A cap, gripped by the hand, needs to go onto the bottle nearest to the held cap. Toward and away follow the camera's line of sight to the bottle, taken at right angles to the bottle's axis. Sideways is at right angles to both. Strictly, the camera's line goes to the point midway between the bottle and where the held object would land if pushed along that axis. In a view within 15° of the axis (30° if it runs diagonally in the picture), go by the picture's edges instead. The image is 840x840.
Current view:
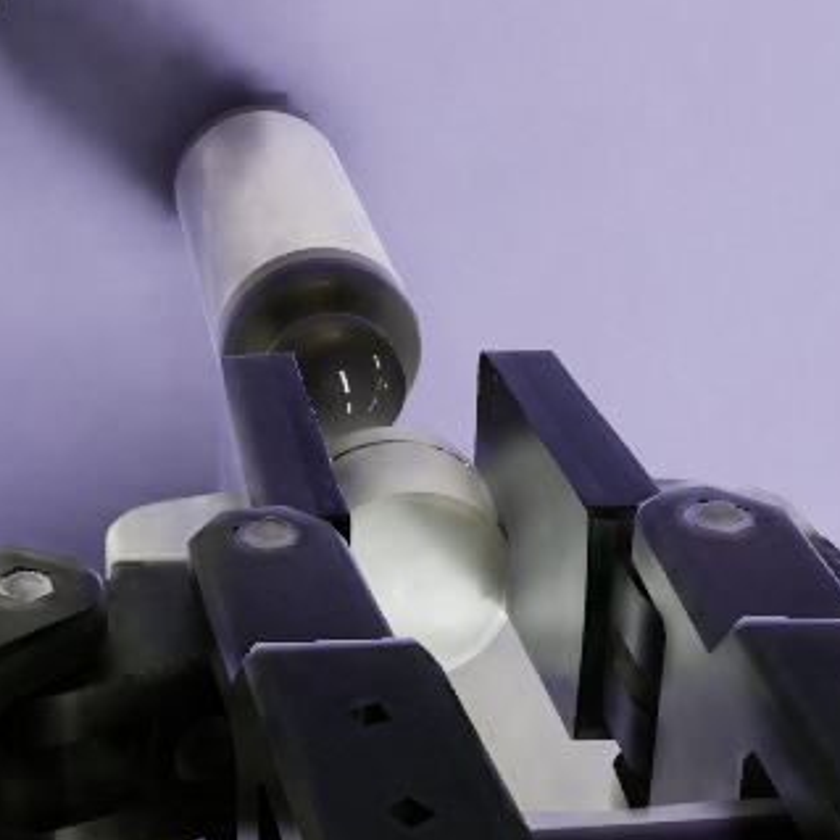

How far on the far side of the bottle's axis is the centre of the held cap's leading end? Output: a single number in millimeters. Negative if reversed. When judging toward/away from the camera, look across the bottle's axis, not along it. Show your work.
Leading end at (382, 521), bottle at (335, 394)
Gap along the axis ≈ 24.2 mm
Pushed straight on, it lands at (340, 407)
Its miss has a component of 13.2 px away from the camera
Scale that way ≈ 7.65 px/mm
Offset = 13.2 / 7.65 = 1.7 mm
Answer: 1.7
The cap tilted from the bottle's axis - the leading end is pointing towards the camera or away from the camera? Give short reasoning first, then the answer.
If it were straight, the cap would be seen about 34° from end-on
It's seen about 31° from end-on
Its tail end leans 34 - 31 = 3° towards the camera, so its leading end points away from the camera
Answer: Away
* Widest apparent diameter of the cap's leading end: 215 px
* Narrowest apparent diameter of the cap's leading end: 185 px
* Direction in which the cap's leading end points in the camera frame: [-0.04, -0.40, 0.92]
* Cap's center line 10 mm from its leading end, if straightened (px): (402, 577)
